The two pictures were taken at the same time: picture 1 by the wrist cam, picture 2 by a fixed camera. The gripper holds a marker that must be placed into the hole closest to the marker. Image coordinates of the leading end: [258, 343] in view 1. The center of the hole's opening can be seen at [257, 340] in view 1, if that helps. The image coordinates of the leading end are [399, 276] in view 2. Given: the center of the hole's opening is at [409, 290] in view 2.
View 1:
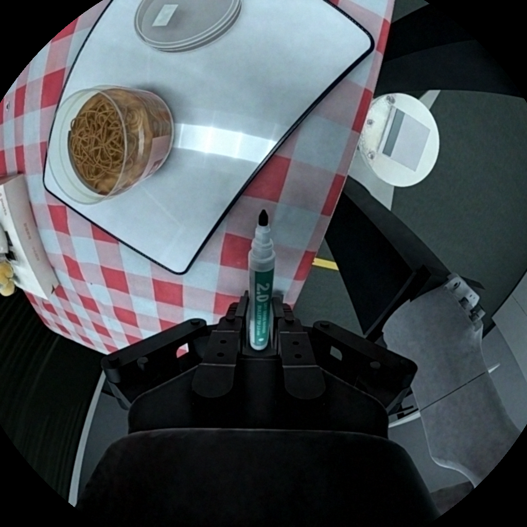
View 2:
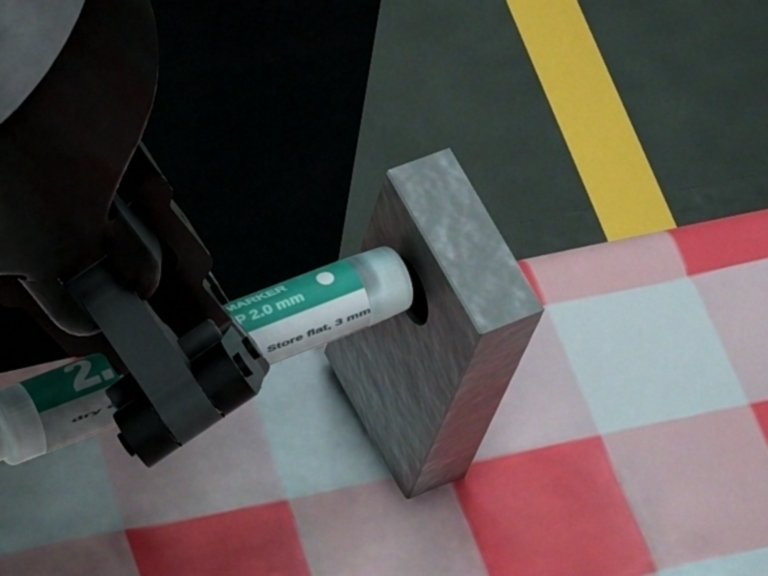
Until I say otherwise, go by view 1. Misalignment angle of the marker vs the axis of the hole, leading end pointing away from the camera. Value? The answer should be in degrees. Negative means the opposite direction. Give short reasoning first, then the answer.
If it were straight, the marker would be seen about 31° from end-on
It's seen about 32° from end-on
Its back end leans 32 - 31 = 1° away from the camera, so its leading end points towards the camera
Final answer: -1
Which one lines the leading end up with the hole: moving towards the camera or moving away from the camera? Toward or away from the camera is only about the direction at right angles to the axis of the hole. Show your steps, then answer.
View 1: leading end at [258, 343], hole at [257, 340]
View 2: leading end at [399, 276], hole at [409, 290]
Let g be the gap along the axis, d the offset away from view 1's camera, and s the offset to the right in view 1
s ≈ 1.7 mm
In view 1 it looks -2.7 mm out along the axis: 0.53 g + 0.85 d - 0.01 s = -2.7
In view 2 it looks 1.0 mm out along the axis: 0.93 g + 0.32 d + 0.19 s = 1.0
Solving: g = 2.3 mm, d = -4.6 mm
Final answer: away
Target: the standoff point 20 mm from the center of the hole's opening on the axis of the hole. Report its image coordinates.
[257, 328]
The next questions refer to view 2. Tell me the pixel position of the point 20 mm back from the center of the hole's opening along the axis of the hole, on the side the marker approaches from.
[332, 319]
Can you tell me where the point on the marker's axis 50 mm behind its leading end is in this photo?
[202, 352]
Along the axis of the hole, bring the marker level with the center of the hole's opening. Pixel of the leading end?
[408, 272]
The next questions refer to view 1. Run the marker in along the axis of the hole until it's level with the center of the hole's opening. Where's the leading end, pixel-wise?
[258, 344]
